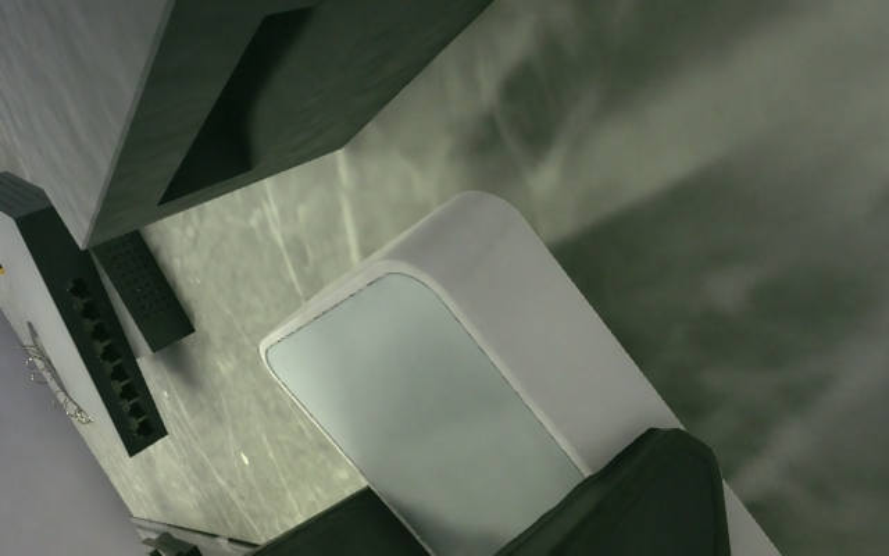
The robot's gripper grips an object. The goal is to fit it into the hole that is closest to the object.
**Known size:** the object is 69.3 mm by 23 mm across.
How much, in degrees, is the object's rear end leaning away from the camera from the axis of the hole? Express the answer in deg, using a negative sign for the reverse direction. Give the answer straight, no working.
3

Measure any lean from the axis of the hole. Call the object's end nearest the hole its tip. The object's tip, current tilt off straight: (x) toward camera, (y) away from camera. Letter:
x

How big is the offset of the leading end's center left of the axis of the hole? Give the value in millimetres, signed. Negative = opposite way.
-0.2

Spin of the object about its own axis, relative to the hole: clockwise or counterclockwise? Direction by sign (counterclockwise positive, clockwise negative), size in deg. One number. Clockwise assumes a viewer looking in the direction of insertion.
-2

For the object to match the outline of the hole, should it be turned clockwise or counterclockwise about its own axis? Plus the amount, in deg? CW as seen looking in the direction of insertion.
2 deg counterclockwise

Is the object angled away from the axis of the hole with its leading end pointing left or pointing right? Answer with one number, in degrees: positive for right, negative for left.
-9

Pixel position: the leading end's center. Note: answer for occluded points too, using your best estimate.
(348, 272)

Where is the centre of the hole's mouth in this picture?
(256, 116)

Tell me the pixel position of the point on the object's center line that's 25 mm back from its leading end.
(430, 371)

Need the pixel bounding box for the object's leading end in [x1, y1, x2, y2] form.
[253, 177, 474, 345]

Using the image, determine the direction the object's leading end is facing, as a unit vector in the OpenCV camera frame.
[-0.62, -0.77, -0.15]

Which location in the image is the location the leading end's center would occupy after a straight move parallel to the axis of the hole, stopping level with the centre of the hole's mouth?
(257, 116)

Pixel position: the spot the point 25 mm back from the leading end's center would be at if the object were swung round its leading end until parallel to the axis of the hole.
(414, 385)
